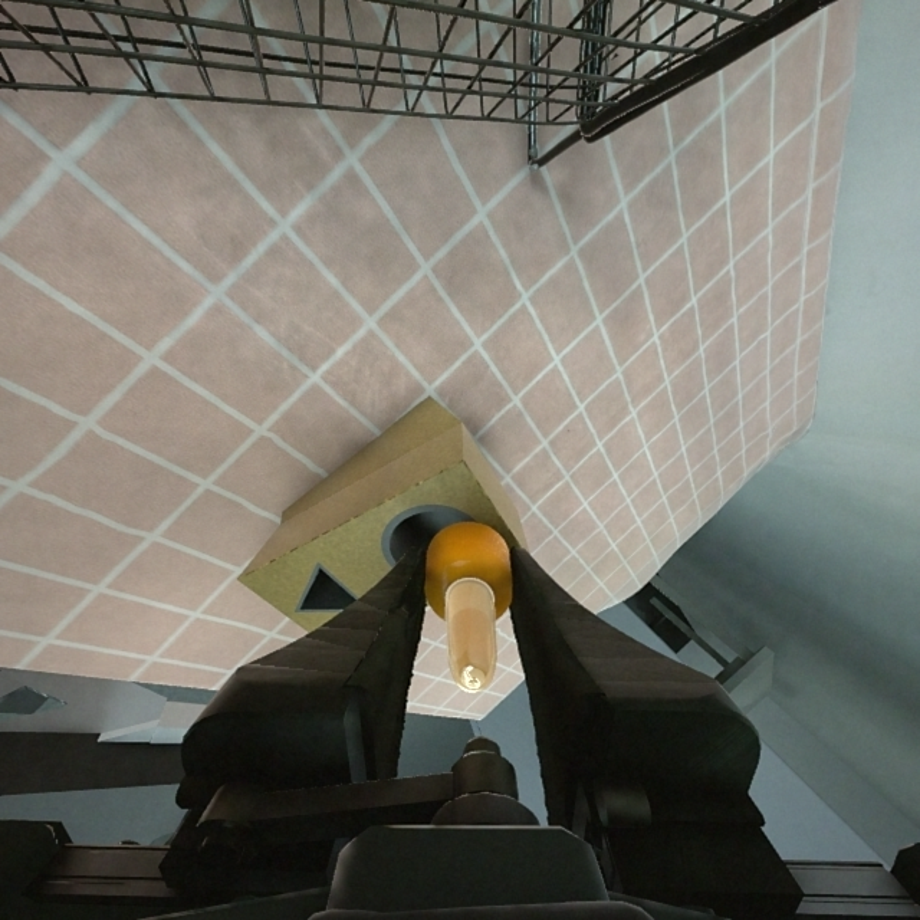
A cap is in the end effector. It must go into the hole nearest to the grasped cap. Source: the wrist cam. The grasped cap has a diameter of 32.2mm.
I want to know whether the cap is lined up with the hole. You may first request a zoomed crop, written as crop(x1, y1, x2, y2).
crop(300, 480, 620, 800)
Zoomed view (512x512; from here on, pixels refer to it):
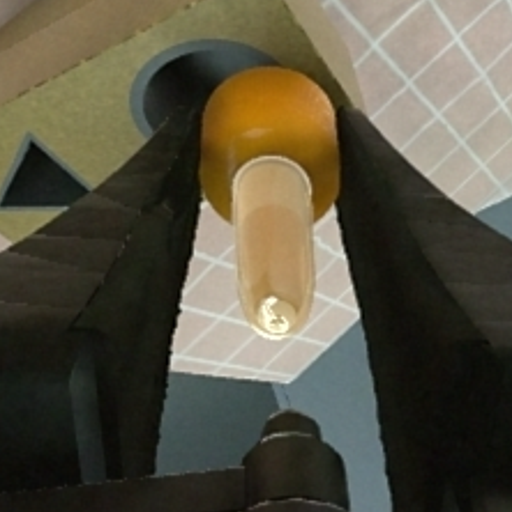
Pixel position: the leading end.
(268, 124)
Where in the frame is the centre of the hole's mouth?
(214, 107)
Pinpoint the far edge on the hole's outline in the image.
(215, 158)
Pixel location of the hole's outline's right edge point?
(286, 109)
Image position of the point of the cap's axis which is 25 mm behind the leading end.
(272, 198)
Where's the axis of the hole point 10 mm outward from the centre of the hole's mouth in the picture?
(212, 138)
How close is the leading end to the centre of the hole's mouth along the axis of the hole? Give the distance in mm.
6.5 mm
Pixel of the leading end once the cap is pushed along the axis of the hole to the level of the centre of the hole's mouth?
(267, 105)
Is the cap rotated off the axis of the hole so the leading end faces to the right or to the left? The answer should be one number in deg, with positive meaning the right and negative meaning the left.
0
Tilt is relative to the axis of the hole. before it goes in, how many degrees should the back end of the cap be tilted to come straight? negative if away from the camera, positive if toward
-12°
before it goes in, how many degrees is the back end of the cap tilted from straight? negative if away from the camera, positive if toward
+12°
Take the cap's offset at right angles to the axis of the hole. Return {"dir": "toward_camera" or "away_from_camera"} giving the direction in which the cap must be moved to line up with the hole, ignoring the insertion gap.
{"dir": "away_from_camera"}
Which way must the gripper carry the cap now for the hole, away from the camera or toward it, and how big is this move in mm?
Away from the camera, 1.2 mm.
